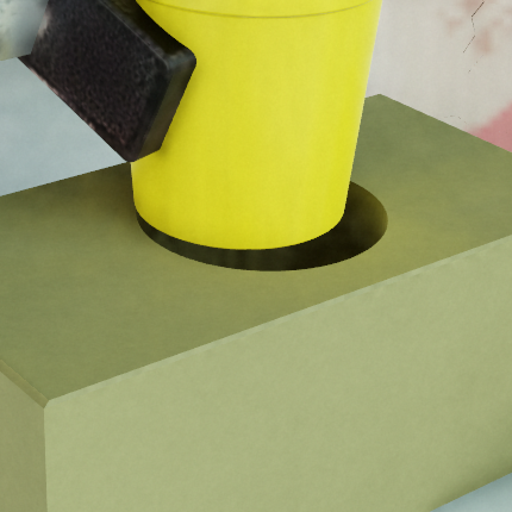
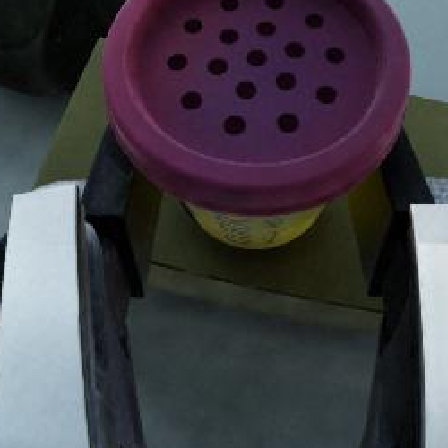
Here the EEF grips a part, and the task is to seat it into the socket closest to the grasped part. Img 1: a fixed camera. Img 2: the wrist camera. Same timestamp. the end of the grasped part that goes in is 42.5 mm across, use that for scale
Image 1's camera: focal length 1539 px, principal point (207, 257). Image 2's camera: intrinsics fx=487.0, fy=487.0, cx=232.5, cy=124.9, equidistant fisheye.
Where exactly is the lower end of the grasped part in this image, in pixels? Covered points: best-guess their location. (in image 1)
(239, 202)
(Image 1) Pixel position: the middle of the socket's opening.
(261, 212)
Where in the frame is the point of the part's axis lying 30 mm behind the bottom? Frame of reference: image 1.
(246, 38)
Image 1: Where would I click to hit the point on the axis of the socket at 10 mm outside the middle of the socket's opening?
(263, 159)
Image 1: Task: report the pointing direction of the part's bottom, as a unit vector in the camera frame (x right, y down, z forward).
[-0.03, 0.89, 0.46]
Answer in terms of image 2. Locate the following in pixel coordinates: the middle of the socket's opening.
(254, 163)
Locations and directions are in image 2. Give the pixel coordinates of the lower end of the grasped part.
(255, 179)
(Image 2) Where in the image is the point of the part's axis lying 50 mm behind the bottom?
(256, 61)
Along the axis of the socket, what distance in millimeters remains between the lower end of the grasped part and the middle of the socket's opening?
0.5 mm
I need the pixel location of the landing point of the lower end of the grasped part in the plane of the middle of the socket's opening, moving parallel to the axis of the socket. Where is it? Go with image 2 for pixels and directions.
(255, 180)
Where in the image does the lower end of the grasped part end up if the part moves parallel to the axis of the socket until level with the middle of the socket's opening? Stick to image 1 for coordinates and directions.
(239, 205)
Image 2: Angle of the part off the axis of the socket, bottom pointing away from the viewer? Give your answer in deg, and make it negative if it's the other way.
-1
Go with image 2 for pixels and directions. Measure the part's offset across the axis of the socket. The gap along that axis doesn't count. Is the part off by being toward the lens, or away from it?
Toward the lens, 4.9 mm.
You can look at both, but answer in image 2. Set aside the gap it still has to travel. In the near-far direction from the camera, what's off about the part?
It's too near the camera.
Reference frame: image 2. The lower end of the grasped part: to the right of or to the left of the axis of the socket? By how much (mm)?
Right, 0.4 mm
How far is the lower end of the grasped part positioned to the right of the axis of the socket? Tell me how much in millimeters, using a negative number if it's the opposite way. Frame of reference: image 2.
0.4
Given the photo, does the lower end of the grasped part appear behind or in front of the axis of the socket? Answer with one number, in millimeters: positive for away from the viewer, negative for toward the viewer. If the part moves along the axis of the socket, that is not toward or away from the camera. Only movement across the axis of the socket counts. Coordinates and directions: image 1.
2.8
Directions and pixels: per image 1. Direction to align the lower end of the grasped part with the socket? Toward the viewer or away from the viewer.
Toward
